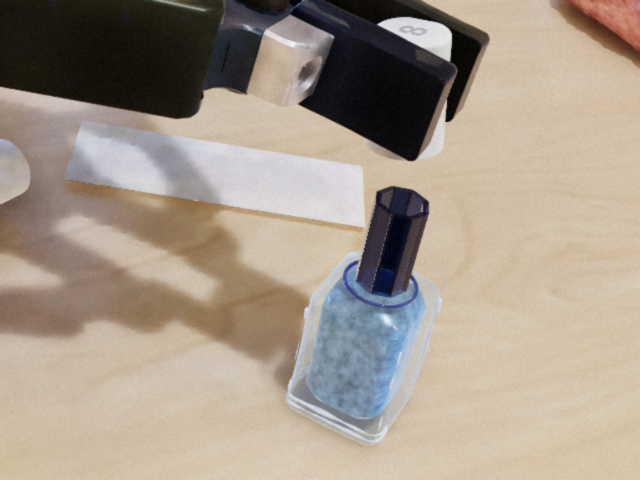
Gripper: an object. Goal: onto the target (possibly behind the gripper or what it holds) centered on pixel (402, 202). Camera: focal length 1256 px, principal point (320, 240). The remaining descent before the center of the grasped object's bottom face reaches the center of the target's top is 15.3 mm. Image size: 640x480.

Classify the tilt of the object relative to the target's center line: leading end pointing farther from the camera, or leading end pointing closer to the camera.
closer

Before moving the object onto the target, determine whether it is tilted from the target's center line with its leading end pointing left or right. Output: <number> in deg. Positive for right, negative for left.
9

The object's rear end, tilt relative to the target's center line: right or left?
left
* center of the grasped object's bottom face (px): (404, 143)
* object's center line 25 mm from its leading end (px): (412, 41)
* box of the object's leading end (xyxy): [365, 126, 442, 161]
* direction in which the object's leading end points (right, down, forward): [-0.04, 0.85, 0.52]
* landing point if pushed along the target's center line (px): (389, 198)
